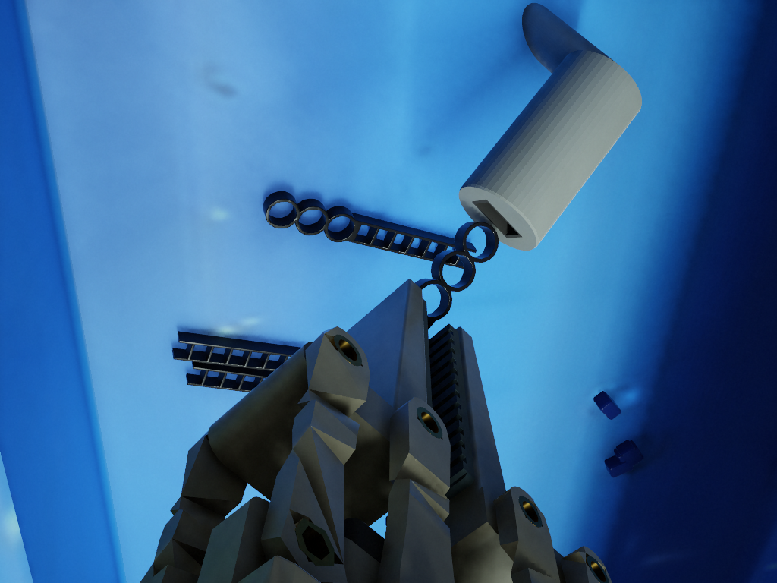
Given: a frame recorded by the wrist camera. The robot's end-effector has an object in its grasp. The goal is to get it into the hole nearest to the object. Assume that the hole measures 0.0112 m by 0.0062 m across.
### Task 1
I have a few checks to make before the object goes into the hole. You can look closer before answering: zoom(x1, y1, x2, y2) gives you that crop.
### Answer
zoom(400, 170, 550, 320)
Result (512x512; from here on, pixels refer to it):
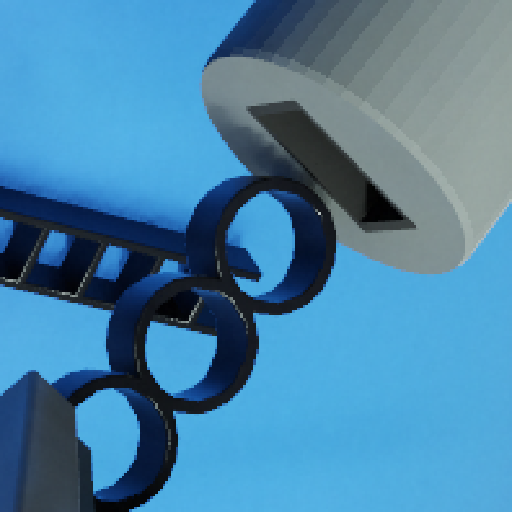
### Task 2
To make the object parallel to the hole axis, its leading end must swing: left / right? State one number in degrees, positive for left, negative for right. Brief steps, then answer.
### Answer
Leading end at (302, 193)
20 mm back along its center line: (129, 407)
If it were straight, that would be at (136, 406)
The difference has a component of 5.5 px left
At about 14.36 px/mm, that's 5.5 / 14.36 = 0.4 mm
Its rear end leans asin(0.4 / 20) = 1° that way, so its leading end points right
Answer: 1
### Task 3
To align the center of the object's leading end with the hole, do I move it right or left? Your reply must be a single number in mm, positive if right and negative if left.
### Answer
0.4
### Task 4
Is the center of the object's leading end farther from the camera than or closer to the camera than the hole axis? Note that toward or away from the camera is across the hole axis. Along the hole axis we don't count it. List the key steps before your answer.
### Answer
Leading end at (302, 193), hole at (330, 167)
Gap along the axis ≈ 0.8 mm
Pushed straight in, it lands at (309, 184)
Its miss has a component of 26.4 px farther from the camera
Scale that way ≈ 5.32 px/mm
Offset = 26.4 / 5.32 = 5.0 mm
Answer: farther
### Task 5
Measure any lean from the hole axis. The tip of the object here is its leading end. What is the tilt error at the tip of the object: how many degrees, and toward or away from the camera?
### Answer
4° toward the camera
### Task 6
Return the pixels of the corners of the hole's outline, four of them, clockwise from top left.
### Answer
(256, 116), (300, 109), (406, 219), (360, 223)
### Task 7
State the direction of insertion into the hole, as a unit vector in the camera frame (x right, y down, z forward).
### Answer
[0.60, -0.76, 0.25]
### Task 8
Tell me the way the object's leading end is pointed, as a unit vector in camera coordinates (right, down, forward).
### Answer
[0.63, -0.76, 0.17]
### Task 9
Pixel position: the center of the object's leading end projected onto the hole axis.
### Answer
(323, 176)
